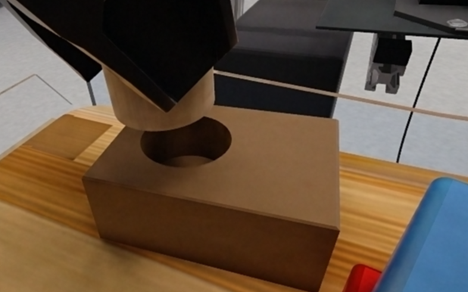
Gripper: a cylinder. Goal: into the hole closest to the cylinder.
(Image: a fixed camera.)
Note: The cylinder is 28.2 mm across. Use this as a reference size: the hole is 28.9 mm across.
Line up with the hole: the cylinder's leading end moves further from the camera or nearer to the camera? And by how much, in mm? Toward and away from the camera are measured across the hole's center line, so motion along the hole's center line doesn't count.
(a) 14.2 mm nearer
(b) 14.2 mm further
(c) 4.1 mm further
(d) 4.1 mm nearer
c
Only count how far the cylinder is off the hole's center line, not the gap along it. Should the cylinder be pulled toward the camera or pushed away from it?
pushed
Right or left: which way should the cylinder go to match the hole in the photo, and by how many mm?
Right, 5.5 mm
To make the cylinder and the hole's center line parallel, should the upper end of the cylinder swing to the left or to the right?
Right
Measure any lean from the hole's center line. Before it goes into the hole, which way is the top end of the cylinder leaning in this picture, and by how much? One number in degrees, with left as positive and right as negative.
3°
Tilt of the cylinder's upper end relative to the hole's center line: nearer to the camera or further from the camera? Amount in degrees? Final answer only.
0 deg
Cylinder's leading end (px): (164, 103)
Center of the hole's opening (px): (185, 138)
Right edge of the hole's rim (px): (231, 134)
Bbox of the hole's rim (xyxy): [140, 114, 231, 167]
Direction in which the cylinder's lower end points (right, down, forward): [0.11, 0.77, 0.63]
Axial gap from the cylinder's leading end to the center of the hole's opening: 15.1 mm
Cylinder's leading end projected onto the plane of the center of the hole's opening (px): (168, 147)
